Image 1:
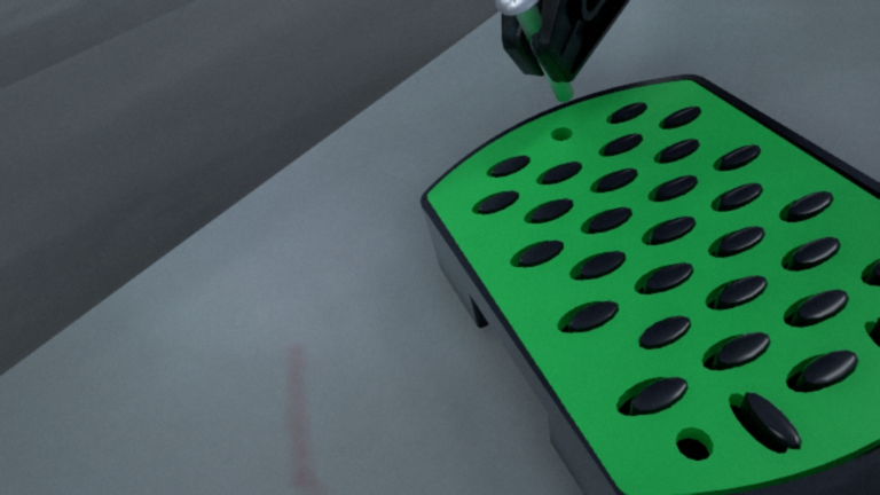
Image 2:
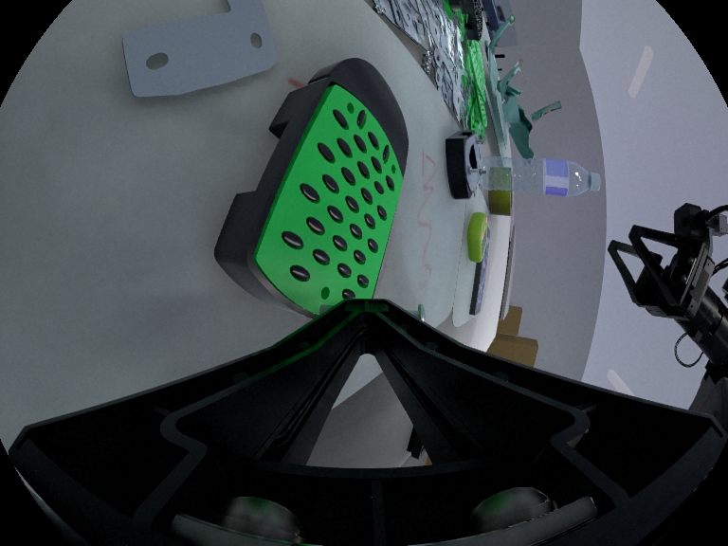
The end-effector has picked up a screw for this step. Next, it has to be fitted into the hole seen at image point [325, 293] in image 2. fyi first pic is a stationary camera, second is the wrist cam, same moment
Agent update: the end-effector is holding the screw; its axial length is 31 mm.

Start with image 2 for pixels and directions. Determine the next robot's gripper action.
Tilt the screw's tail end 9.2° toward the bottom of the picture and 23.0° nearer to the camera, pivoting on its leading end. Shift the screw 5.7 mm toward the top of the picture and 5.1 mm further from the camera. Then push it straight in.
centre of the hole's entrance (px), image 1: x=561, y=134
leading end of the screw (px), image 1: x=564, y=94
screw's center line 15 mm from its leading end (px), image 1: x=543, y=49
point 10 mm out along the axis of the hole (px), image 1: x=559, y=91
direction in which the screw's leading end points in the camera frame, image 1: [0.43, 0.33, 0.84]
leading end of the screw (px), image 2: x=321, y=310
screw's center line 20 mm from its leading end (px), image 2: x=387, y=315
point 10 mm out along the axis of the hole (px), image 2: x=350, y=298
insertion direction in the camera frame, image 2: [-0.84, -0.13, 0.53]
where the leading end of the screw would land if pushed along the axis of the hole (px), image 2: x=311, y=307
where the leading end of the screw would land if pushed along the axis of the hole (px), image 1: x=565, y=111
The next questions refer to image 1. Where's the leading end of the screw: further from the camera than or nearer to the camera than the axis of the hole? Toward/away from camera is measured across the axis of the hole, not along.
further
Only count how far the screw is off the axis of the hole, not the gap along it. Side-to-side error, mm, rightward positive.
1.0 mm
